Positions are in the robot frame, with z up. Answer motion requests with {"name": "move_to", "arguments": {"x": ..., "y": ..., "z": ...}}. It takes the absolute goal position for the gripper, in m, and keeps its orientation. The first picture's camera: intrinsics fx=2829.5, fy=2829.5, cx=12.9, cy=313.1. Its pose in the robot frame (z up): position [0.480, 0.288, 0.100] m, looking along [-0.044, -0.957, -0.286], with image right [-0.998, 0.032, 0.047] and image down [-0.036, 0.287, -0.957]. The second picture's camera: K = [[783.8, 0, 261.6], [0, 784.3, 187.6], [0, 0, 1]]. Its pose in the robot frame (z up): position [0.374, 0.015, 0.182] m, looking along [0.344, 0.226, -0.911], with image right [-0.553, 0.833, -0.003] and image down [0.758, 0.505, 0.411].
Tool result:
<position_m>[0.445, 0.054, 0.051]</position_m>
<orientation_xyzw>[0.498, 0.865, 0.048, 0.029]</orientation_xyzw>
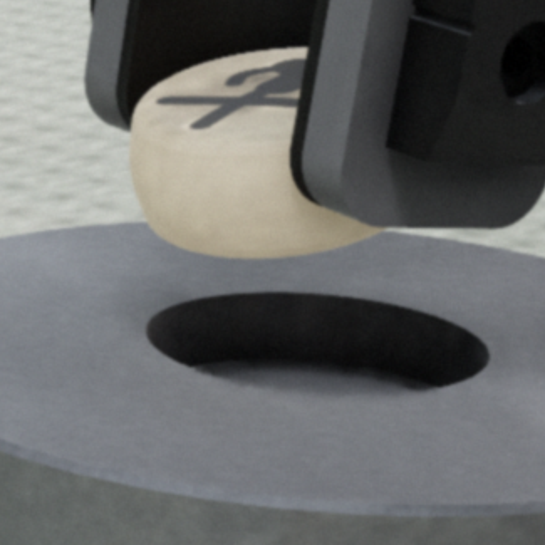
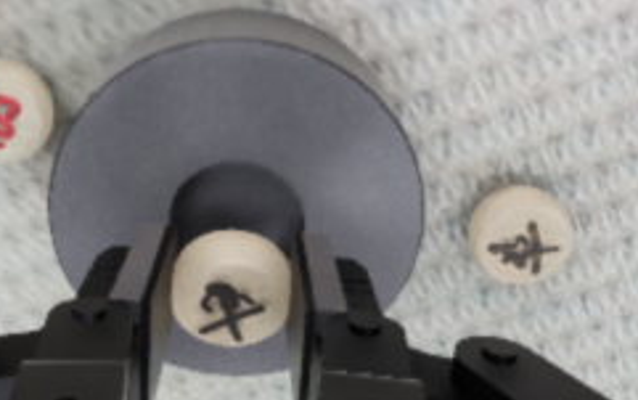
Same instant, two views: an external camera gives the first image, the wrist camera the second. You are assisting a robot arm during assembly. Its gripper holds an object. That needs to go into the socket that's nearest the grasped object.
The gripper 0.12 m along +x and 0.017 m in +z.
{"name": "move_to", "arguments": {"x": 0.565, "y": 0.054, "z": 0.068}}
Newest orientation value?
[0.498, 0.865, 0.048, 0.029]
